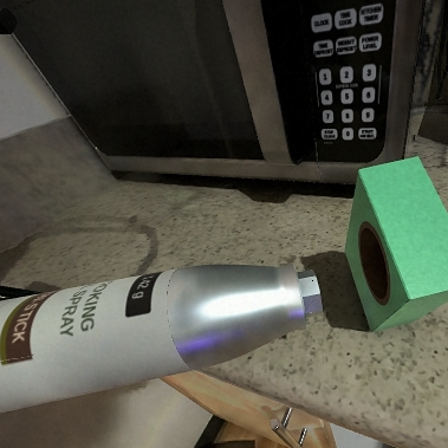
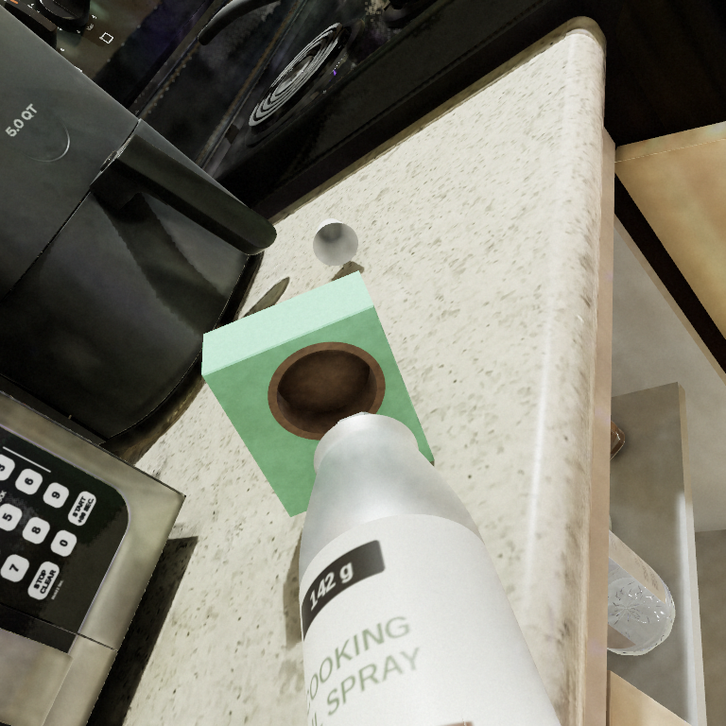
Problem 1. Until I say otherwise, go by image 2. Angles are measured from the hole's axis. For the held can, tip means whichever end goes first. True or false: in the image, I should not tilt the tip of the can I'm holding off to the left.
False
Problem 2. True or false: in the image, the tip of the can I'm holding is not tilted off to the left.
True
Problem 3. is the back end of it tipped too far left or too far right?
left
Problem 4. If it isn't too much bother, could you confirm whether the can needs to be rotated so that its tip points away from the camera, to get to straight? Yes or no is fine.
No
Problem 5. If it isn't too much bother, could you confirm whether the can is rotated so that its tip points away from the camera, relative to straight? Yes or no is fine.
Yes
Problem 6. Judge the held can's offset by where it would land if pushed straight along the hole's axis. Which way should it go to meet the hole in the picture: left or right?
Left
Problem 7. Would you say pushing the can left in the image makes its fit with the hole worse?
No
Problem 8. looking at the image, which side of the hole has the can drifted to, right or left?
right
